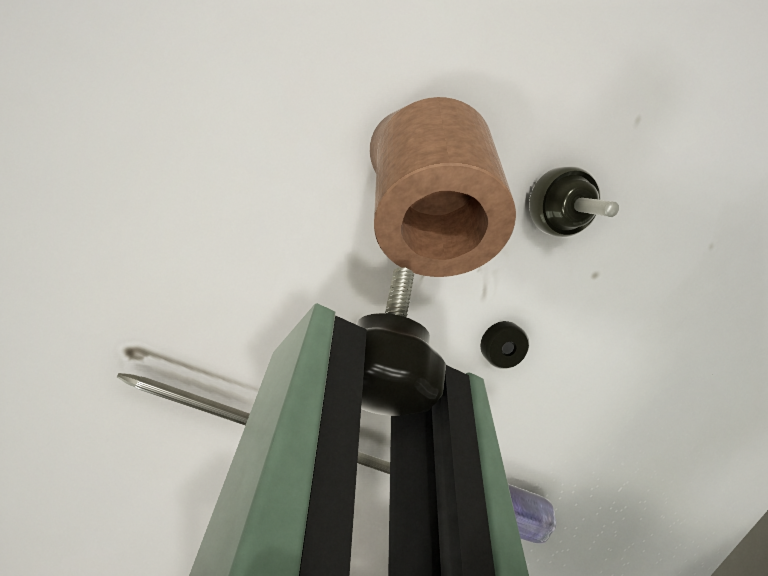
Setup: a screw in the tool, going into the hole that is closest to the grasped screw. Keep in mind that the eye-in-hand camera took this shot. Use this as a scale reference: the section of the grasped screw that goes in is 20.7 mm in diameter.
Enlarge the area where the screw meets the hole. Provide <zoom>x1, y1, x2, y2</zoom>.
<zoom>210, 70, 590, 450</zoom>
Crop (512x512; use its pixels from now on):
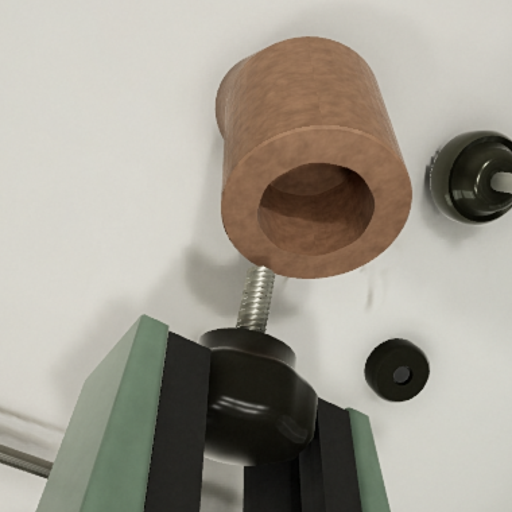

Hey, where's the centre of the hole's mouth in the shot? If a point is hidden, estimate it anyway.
(315, 212)

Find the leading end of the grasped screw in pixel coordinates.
(260, 274)

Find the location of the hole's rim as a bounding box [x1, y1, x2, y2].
[257, 162, 375, 255]

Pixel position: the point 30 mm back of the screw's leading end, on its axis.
(233, 420)

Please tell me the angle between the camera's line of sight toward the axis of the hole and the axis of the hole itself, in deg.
38°

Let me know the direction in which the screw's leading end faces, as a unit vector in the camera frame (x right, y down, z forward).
[0.17, -0.83, 0.53]

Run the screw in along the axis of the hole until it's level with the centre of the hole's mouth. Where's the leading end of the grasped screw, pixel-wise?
(259, 233)

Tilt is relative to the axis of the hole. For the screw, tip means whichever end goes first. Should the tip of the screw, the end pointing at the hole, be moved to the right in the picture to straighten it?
No

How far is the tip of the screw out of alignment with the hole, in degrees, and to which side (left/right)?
11 degrees, right

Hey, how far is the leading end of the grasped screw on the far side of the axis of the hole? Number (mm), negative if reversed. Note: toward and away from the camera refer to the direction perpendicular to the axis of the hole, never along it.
4.1

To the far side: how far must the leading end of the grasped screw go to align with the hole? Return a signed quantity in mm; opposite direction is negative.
-4.1

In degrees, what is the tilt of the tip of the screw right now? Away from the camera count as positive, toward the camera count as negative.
-11°

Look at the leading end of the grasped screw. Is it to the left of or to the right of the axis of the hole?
Left
